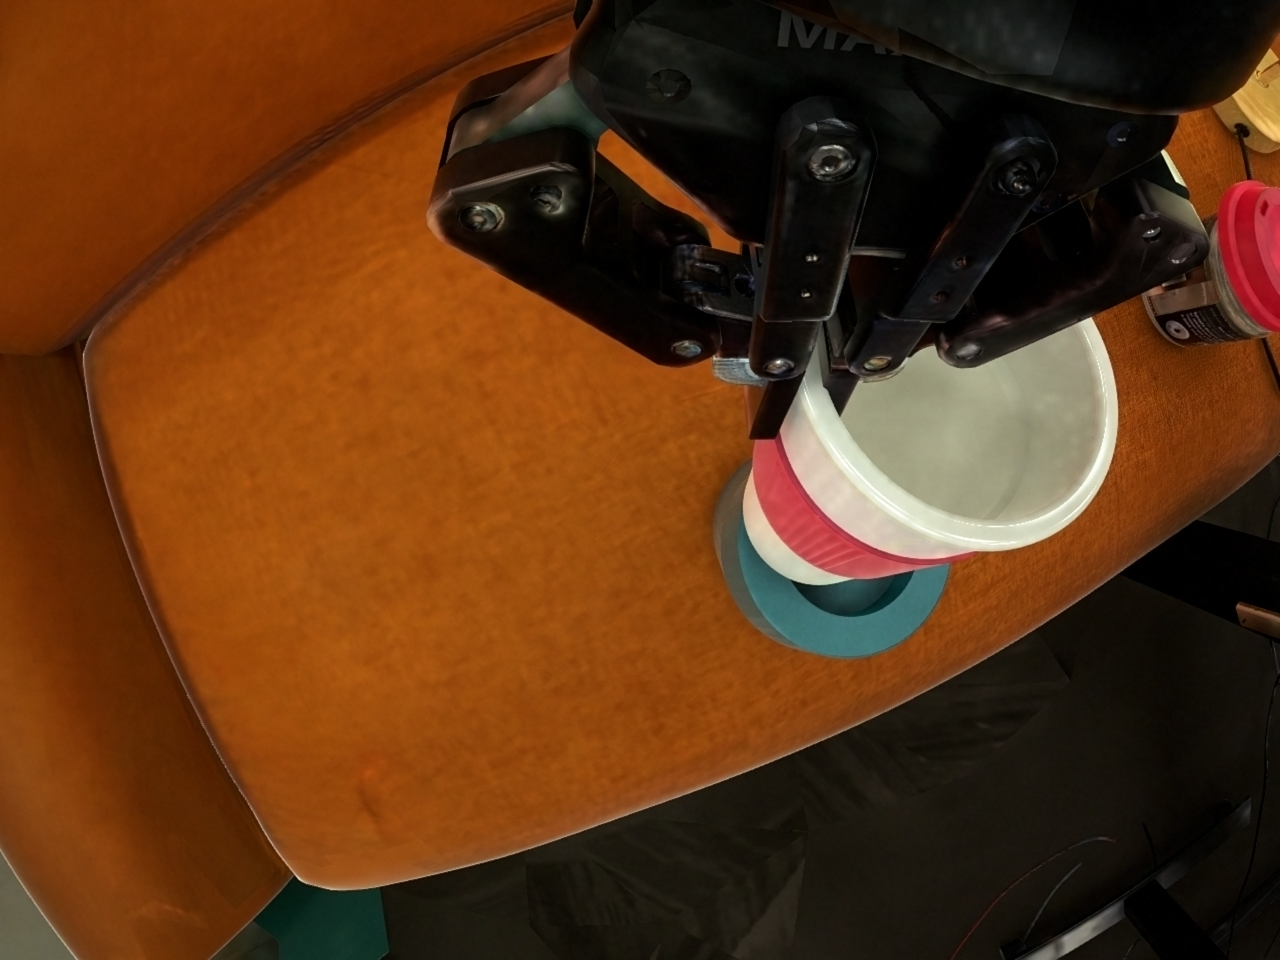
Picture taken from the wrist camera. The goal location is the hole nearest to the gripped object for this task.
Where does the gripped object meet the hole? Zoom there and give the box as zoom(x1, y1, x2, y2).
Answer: zoom(630, 230, 1200, 800)
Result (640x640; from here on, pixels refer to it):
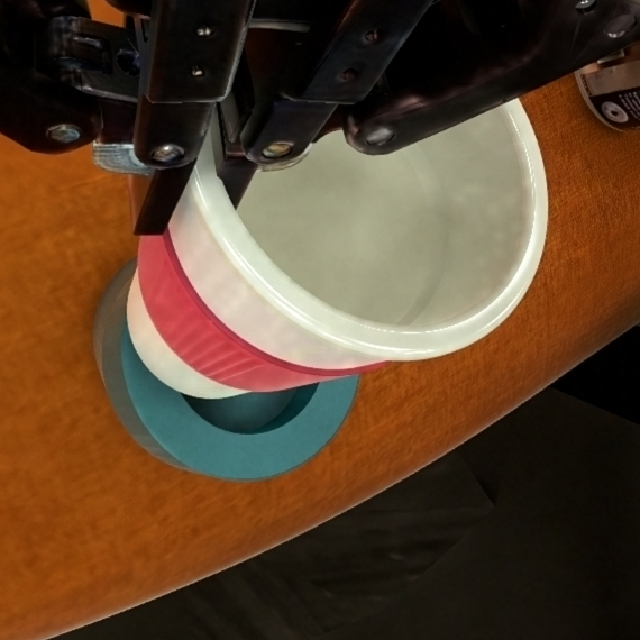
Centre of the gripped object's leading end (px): [209, 314]
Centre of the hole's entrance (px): [249, 348]
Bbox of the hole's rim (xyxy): [168, 264, 324, 434]
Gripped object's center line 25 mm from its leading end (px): [225, 299]
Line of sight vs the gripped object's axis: 19.3°
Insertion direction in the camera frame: [-0.07, 0.18, 0.98]
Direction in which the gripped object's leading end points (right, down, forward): [0.01, 0.27, 0.96]
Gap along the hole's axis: 6.6 mm
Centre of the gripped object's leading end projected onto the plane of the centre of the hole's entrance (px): [204, 316]
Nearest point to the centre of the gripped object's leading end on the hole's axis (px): [255, 346]
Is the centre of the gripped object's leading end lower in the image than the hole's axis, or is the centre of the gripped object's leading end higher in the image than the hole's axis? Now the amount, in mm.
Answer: 18.4 mm higher
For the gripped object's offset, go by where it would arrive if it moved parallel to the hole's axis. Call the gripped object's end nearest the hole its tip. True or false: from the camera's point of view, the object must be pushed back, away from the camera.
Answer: True
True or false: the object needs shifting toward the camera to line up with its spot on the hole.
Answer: False
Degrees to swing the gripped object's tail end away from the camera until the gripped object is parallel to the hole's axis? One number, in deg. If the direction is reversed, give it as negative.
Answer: 2.9
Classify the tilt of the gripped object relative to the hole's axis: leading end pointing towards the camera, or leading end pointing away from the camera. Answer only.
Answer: Away
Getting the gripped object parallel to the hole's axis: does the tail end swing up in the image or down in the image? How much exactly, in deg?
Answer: 6.5° down
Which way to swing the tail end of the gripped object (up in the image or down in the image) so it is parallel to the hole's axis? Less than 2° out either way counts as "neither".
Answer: Down
